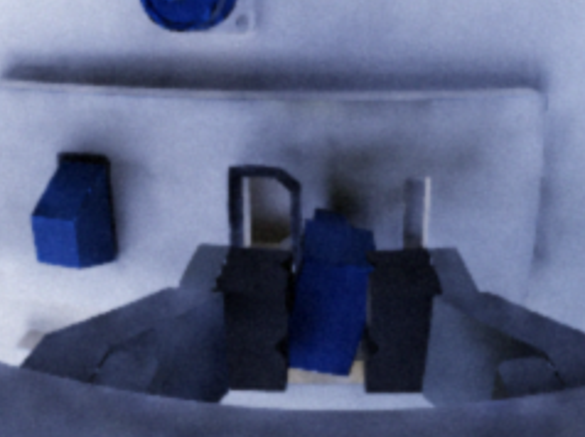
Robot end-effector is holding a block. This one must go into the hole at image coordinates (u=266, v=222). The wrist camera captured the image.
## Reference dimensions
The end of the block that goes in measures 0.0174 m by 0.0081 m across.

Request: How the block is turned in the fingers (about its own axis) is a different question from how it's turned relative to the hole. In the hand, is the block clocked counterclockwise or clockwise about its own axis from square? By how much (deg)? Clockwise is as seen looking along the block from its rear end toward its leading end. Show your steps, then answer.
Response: Across its leading end, its midline runs from [305, 247] to [347, 255]
Square in the fingers, that would run from [305, 251] to [348, 252]
So it's rolled about 11° clockwise
So: Clockwise, 11°
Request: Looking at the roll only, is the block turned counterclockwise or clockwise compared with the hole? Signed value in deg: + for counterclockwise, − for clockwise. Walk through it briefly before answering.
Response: Across its leading end, its midline runs from [305, 247] to [347, 255]
Matched to the hole, that would run from [305, 251] to [348, 251]
So it's rolled about 11° clockwise
So: -11
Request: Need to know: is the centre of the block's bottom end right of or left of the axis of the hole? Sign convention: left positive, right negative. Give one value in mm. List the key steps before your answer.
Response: Leading end at [326, 251], hole at [266, 222]
Gap along the axis ≈ 2.0 mm
Pushed straight in, it lands at [326, 247]
Its miss has a component of 62.3 px right
Scale that way ≈ 5.2 px/mm
Offset = 62.3 / 5.2 = 12.0 mm
So: -12.0
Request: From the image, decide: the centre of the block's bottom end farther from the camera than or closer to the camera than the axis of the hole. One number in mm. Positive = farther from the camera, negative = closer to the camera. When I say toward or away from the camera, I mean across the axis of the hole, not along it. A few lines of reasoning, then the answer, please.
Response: Leading end at [326, 251], hole at [266, 222]
Gap along the axis ≈ 2.0 mm
Pushed straight in, it lands at [326, 247]
Its miss has a component of 18.8 px farther from the camera
Scale that way ≈ 4.55 px/mm
Offset = 18.8 / 4.55 = 4.1 mm
So: 4.1
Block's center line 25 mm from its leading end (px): [326, 319]
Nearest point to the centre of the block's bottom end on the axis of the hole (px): [265, 226]
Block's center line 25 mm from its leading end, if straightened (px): [327, 322]
